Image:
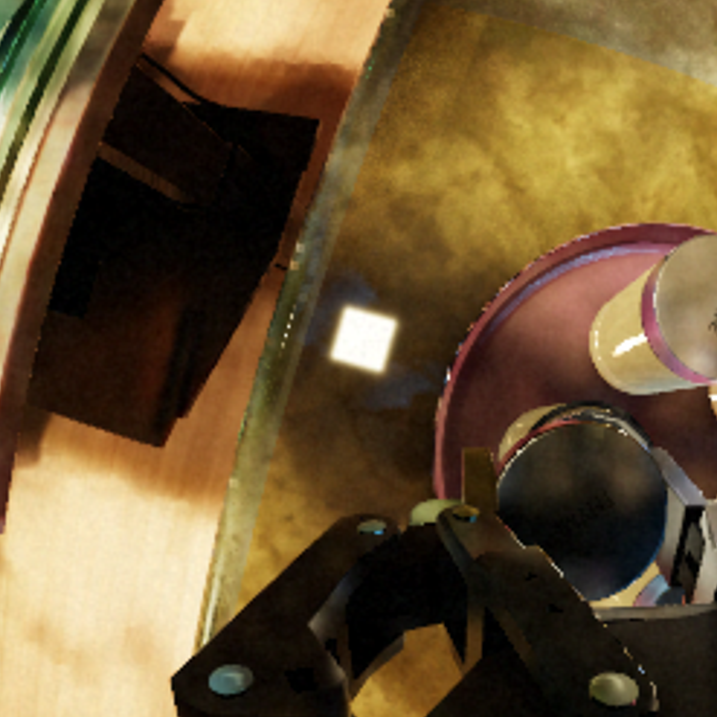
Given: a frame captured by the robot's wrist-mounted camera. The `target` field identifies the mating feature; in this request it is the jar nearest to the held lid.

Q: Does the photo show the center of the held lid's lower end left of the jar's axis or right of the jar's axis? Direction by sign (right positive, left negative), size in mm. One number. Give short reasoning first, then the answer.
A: Leading end at (572, 507), jar at (595, 478)
Gap along the axis ≈ 15.2 mm
Pushed straight on, it lands at (562, 499)
Its miss has a component of 33.1 px left
Scale that way ≈ 3.57 px/mm
Offset = 33.1 / 3.57 = 9.3 mm
Final answer: -9.3

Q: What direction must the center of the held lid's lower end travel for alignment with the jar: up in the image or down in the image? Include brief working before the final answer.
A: Leading end at (572, 507), jar at (595, 478)
Gap along the axis ≈ 15.2 mm
Pushed straight on, it lands at (562, 499)
Its miss has a component of 21.2 px down in the image
Scale that way ≈ 3.62 px/mm
Offset = 21.2 / 3.62 = 5.9 mm
Final answer: Up
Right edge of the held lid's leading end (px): (654, 505)
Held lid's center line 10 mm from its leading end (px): (579, 513)
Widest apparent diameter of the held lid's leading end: 173 px
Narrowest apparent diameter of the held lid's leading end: 165 px
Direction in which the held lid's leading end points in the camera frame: [-0.01, -0.01, 1.00]
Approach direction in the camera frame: [0.00, 0.00, 1.00]
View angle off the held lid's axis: 14 deg
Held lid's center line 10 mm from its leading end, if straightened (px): (579, 512)
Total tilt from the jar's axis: 1 deg
